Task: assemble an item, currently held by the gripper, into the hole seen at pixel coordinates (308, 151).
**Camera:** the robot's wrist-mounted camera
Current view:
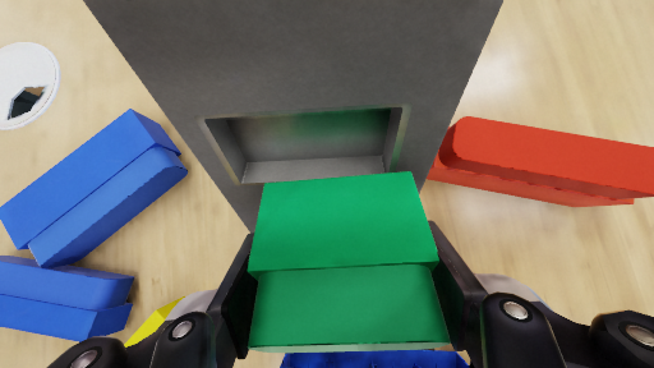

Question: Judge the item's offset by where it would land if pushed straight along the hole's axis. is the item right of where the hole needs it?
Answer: yes

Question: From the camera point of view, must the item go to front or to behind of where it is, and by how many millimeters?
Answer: To front, 26 mm

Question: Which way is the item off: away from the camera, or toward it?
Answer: away

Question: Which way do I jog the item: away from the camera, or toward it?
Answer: toward

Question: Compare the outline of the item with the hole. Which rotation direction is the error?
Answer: Counterclockwise
